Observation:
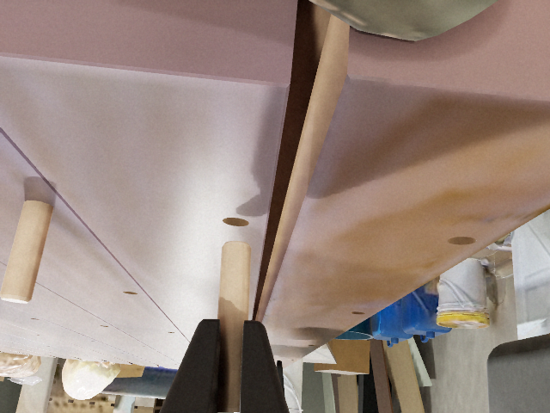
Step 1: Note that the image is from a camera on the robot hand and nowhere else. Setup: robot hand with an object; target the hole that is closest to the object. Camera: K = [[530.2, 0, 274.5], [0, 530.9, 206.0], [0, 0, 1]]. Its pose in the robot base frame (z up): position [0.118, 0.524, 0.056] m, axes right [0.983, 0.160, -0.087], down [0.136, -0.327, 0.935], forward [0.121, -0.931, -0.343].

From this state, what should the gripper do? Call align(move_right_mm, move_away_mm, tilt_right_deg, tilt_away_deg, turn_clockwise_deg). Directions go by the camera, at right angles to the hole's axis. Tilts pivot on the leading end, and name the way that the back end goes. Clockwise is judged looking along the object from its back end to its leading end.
align(-0.7, 2.9, -4, 1, 0)

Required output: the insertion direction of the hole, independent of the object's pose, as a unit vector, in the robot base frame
[0.00, 0.00, -1.00]

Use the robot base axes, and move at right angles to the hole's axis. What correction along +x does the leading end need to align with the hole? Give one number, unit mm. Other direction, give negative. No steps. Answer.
-0.5

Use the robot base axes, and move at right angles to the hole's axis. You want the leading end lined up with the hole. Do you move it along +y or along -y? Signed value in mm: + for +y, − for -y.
-3.0

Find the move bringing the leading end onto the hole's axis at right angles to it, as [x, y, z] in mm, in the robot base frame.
[-0.5, -3.0, 0.0]

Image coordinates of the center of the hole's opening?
[235, 222]

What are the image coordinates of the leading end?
[236, 244]

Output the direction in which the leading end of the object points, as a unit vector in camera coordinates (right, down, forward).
[0.02, -0.93, 0.36]

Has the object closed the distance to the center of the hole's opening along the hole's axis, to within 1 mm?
no

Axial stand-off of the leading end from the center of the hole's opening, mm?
5.4 mm

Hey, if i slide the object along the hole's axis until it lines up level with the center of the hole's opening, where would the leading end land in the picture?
[239, 217]

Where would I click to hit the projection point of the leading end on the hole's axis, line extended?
[232, 247]

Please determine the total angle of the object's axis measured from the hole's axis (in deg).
4
